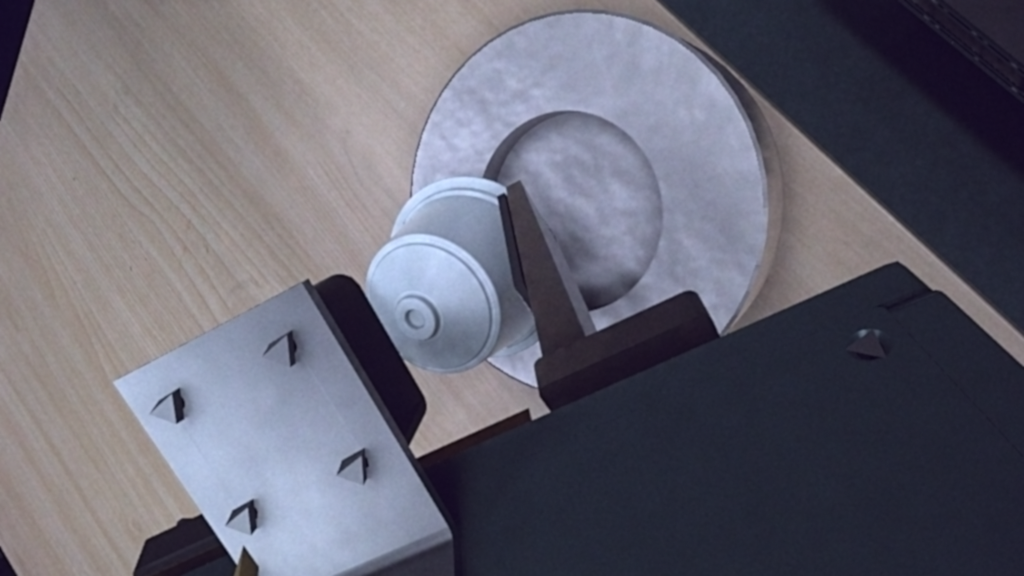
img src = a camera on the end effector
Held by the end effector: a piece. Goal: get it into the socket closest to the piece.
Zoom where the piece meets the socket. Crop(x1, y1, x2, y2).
crop(300, 0, 740, 440)
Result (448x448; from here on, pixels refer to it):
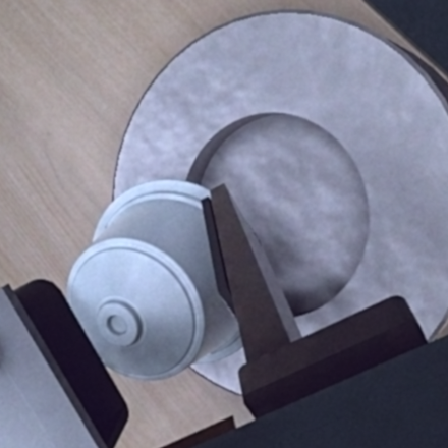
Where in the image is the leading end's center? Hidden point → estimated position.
(179, 274)
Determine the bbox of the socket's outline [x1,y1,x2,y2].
[180, 112, 368, 318]
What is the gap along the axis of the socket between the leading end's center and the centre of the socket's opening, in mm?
20
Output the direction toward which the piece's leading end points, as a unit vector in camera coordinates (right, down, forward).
[0.36, -0.36, 0.86]
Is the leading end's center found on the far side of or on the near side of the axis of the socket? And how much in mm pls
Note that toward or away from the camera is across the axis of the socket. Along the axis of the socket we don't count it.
21 mm to the far side
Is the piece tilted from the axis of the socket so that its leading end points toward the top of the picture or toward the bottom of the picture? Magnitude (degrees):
11.9 deg up
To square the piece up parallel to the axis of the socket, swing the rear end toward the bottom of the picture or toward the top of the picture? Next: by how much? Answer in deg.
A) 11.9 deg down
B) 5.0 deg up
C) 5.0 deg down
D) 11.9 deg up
D
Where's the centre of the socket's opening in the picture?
(268, 218)
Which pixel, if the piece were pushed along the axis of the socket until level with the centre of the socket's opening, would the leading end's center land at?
(214, 264)
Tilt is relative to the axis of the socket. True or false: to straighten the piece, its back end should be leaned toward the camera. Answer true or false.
false
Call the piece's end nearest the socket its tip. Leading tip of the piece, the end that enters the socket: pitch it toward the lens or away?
Toward the lens
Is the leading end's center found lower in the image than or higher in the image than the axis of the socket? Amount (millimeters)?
9 mm lower
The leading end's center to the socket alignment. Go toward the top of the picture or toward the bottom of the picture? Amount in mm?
9 mm up
